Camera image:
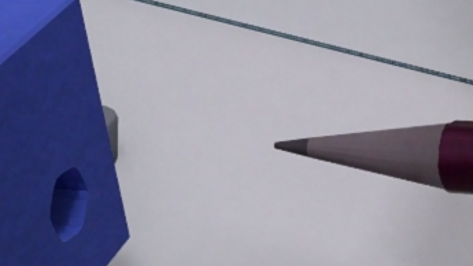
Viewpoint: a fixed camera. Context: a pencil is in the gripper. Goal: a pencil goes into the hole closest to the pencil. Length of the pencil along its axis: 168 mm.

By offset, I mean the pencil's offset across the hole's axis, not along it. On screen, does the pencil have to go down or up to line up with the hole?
Down

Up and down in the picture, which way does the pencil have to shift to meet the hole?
Down

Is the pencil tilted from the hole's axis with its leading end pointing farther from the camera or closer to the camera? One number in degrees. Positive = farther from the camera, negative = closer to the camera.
+1

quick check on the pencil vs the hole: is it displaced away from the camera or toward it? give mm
away from the camera, 1.9 mm

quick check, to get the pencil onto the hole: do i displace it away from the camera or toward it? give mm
toward the camera, 1.9 mm

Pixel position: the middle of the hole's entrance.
[69, 204]

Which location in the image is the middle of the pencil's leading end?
[275, 145]

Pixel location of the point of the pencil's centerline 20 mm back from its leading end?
[438, 155]

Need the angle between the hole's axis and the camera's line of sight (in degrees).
60°

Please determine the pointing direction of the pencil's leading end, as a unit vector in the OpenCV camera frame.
[-0.91, -0.05, 0.41]

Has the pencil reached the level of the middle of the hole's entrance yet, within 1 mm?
no

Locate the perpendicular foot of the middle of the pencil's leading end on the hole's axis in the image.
[262, 222]

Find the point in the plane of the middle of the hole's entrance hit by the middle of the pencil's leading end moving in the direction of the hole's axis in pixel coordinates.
[83, 131]

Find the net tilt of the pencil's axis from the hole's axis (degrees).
1°
